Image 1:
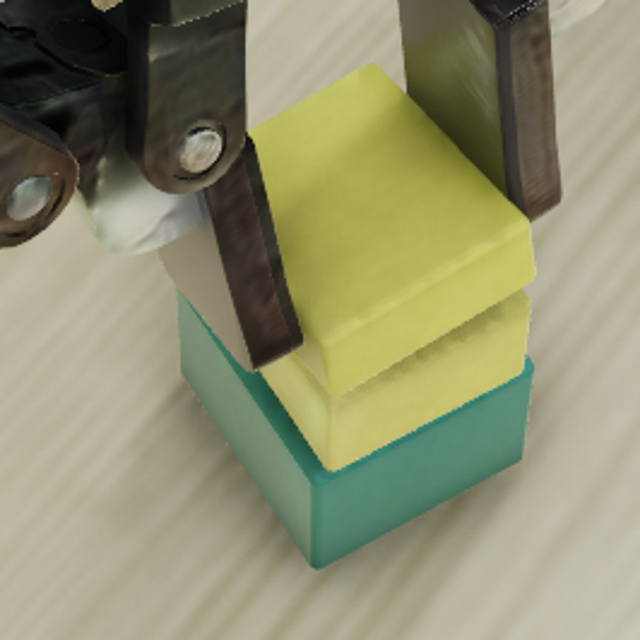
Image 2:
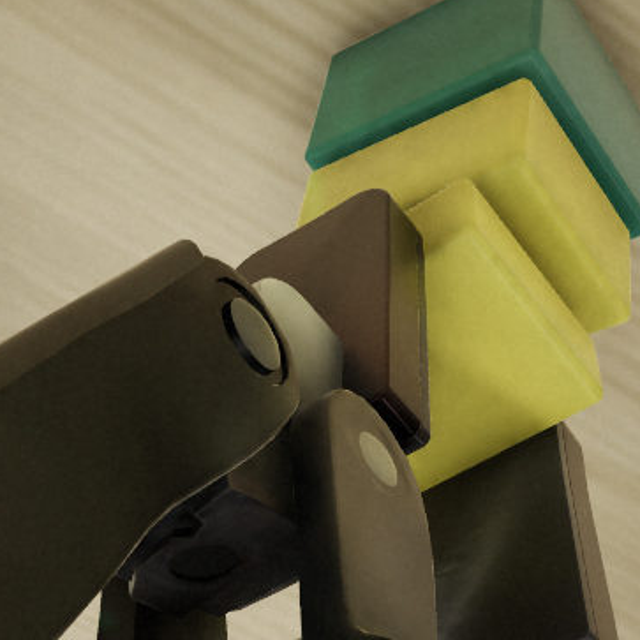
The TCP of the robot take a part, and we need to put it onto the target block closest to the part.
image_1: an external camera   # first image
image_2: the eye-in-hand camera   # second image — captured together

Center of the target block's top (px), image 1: (361, 253)
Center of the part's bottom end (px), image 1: (360, 255)
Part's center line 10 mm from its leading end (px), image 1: (350, 200)
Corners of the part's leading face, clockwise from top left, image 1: (186, 230), (383, 117), (540, 281), (334, 404)
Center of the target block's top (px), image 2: (459, 290)
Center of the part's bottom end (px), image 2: (415, 325)
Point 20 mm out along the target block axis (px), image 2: (444, 414)
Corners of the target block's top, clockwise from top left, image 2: (282, 257), (521, 156), (635, 323), (407, 403)
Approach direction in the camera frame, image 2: [0.11, -0.66, 0.74]
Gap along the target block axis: 6.8 mm
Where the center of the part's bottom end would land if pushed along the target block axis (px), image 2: (421, 286)
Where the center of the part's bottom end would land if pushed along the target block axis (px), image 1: (359, 286)

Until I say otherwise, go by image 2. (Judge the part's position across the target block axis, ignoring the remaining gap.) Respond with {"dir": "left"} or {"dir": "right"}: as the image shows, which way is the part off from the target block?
{"dir": "left"}

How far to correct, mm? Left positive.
-4.5 mm

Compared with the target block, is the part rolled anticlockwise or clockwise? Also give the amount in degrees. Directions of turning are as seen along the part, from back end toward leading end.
Anticlockwise, 2.4°

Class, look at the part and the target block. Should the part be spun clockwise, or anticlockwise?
clockwise

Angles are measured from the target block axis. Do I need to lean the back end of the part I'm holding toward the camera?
No.

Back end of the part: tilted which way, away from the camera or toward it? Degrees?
Toward the camera, 8.4°

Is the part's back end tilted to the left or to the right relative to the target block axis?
Right

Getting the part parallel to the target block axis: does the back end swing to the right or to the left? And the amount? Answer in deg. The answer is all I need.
Left, 6.5°

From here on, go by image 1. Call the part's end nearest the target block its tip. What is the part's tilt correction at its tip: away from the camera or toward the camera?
The tip needs 7.1° away from the camera.

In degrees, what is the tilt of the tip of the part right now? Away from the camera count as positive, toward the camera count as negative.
-7.1°
